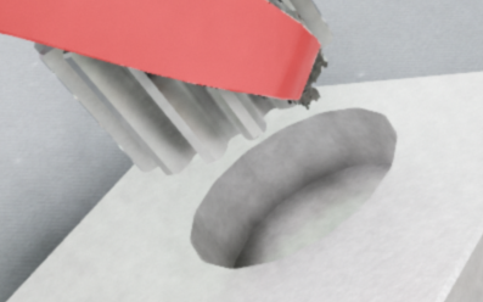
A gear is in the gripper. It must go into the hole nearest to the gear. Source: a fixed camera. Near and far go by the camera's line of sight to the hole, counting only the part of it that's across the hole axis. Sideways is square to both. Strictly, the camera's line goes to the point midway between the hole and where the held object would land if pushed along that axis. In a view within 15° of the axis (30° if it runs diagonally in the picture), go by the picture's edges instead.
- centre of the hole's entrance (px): (290, 182)
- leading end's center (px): (230, 91)
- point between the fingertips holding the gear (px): (240, 54)
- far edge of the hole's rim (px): (262, 140)
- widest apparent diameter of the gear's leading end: 236 px
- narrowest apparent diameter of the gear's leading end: 97 px
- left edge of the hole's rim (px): (191, 247)
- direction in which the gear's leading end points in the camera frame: [0.46, 0.65, 0.61]
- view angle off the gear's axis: 67 deg
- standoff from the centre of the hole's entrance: 21.9 mm
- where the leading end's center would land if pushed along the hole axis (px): (291, 182)

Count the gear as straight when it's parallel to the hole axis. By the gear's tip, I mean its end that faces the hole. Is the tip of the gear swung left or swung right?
It's swung right.

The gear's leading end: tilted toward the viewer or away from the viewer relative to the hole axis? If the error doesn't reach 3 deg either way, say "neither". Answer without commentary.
neither
